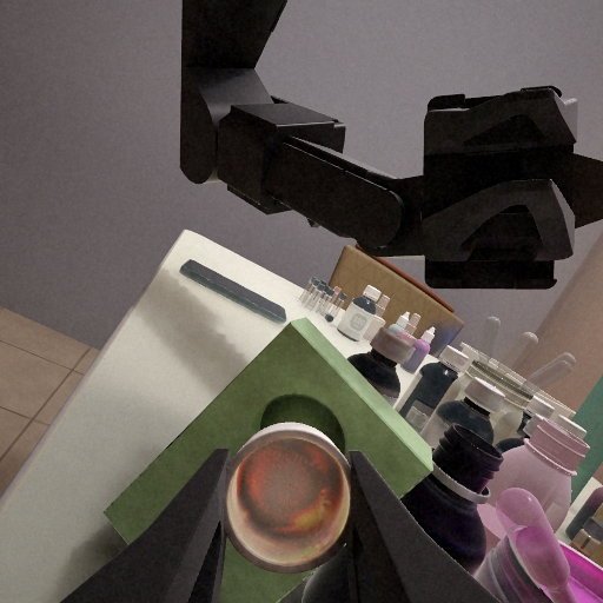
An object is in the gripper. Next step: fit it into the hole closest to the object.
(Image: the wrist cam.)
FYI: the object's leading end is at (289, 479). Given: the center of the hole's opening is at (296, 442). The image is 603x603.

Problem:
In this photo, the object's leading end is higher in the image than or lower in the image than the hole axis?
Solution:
higher
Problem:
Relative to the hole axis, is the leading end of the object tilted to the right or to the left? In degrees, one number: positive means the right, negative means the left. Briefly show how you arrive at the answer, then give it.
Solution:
Leading end at (289, 479)
10 mm back along its center line: (289, 492)
If it were straight, that would be at (277, 497)
The difference has a component of 11.5 px to the right
At about 4.34 px/mm, that's 11.5 / 4.34 = 2.6 mm
Its rear end leans asin(2.6 / 10) = 15° that way, so its leading end points to the left
Final answer: -15
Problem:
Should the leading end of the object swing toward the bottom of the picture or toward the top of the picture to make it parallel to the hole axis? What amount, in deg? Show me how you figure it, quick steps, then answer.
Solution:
Leading end at (289, 479)
10 mm back along its center line: (289, 492)
If it were straight, that would be at (277, 497)
The difference has a component of 5.8 px toward the top of the picture
At about 4.43 px/mm, that's 5.8 / 4.43 = 1.3 mm
Its rear end leans asin(1.3 / 10) = 7° that way, so its leading end points toward the bottom of the picture
Final answer: up, 7 deg
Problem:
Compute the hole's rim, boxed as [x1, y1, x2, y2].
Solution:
[250, 393, 345, 491]
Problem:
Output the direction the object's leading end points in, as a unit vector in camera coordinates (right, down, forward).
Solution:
[-0.02, 0.10, 0.99]
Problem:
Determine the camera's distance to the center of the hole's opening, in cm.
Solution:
15.3 cm
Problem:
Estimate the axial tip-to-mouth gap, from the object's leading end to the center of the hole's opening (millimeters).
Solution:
33.0 mm
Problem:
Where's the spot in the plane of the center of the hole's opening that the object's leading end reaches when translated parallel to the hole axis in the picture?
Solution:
(317, 437)
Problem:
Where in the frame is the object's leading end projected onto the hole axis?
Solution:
(262, 485)
